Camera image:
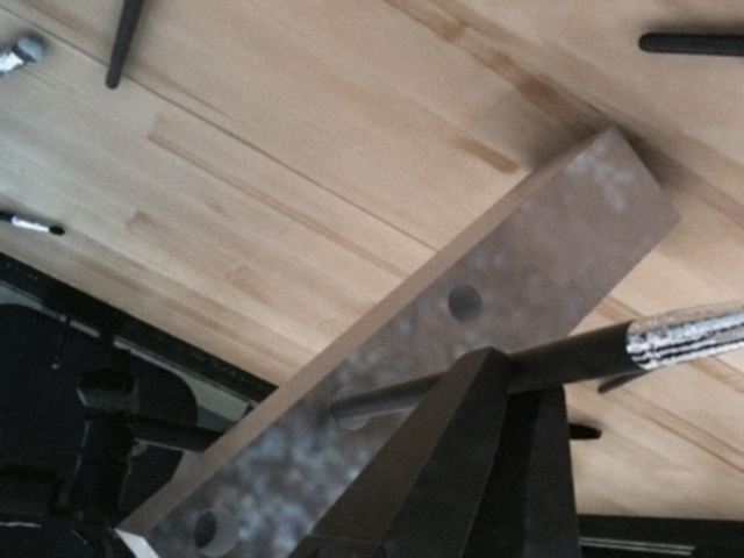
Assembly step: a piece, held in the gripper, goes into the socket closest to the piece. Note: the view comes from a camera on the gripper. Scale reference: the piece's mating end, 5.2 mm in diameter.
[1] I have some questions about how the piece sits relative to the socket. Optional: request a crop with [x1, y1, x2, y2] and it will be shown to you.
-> [260, 330, 410, 480]
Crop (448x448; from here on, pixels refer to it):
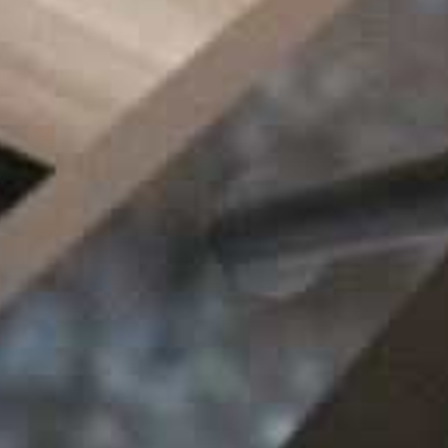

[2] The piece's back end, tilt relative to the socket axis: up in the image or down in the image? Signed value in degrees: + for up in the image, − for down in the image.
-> 0

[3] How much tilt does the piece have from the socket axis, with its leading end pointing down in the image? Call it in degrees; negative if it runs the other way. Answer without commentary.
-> 0

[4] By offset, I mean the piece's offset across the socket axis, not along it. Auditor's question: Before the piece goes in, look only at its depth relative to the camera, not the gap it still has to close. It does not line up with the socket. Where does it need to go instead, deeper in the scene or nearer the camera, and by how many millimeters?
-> Deeper in the scene, 4 mm

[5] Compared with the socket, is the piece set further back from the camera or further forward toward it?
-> Further forward

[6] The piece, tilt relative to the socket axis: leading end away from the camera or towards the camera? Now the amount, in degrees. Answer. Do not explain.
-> 0 deg
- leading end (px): (225, 239)
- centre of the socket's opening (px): (272, 231)
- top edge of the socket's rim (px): (258, 166)
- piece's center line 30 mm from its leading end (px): (385, 204)
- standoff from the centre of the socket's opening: 1 mm
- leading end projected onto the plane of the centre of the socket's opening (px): (221, 240)
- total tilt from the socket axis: 0 deg
